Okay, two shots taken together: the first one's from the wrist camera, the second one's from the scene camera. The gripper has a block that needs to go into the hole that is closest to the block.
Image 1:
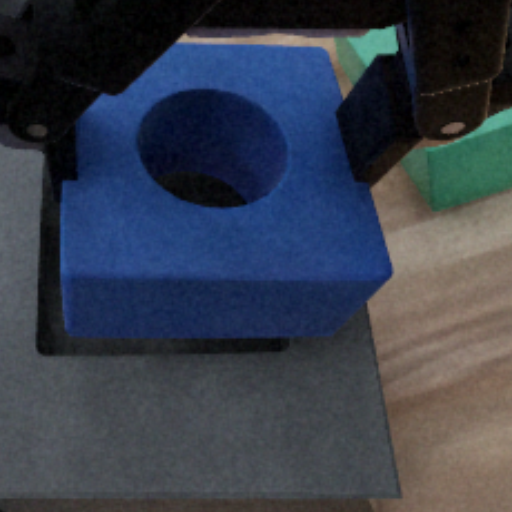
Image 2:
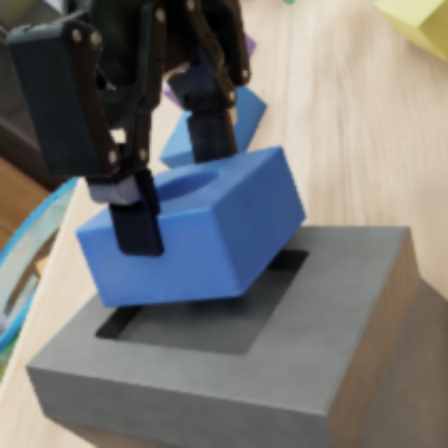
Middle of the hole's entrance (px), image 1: (156, 236)
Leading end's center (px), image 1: (189, 222)
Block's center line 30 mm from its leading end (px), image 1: (206, 163)
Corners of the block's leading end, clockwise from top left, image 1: (69, 128), (290, 129), (338, 338), (64, 339)
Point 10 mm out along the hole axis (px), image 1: (157, 224)
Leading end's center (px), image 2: (207, 261)
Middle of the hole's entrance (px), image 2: (204, 292)
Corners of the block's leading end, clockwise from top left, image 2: (99, 309), (182, 235), (310, 216), (242, 297)
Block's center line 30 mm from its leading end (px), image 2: (185, 202)
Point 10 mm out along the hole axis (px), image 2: (198, 274)
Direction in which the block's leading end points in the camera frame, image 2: [0.35, 0.93, 0.12]
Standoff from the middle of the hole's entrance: 0.0101 m
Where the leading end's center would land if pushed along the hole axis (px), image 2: (213, 280)
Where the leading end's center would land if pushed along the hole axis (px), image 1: (187, 235)
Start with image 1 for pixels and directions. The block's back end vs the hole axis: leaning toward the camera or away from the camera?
Away
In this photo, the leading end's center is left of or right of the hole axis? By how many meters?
Right, 0.0099 m
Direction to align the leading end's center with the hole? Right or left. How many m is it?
Left, 0.0099 m
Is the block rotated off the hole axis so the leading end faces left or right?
Left
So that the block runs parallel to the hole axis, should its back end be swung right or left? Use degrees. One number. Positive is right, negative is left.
-3
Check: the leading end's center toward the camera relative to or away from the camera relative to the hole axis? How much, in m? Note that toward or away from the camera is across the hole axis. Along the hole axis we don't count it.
Away, 0.0018 m
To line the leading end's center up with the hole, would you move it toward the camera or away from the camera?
Toward
